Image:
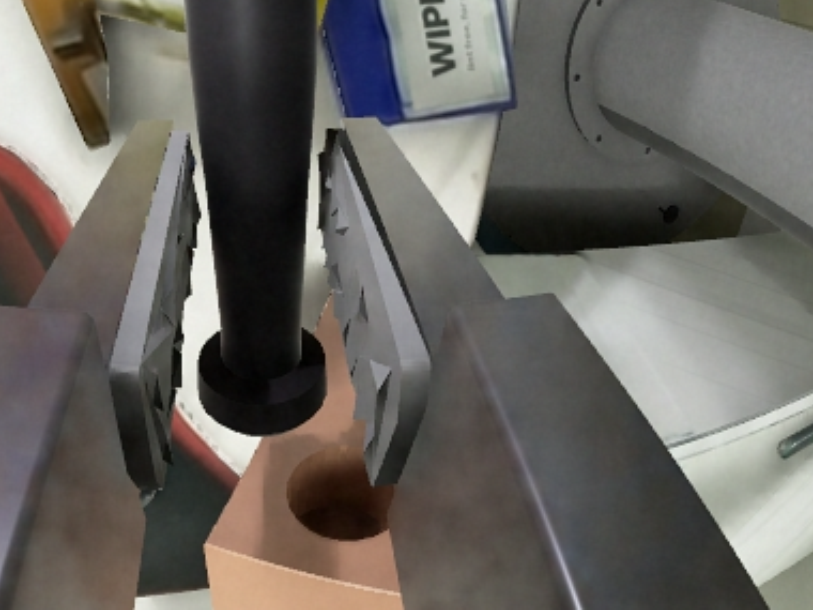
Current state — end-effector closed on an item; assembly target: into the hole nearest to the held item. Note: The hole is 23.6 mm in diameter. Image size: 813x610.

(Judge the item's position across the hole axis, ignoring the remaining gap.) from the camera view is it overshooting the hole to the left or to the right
to the left

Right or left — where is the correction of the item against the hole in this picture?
Right

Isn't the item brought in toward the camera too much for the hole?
Yes
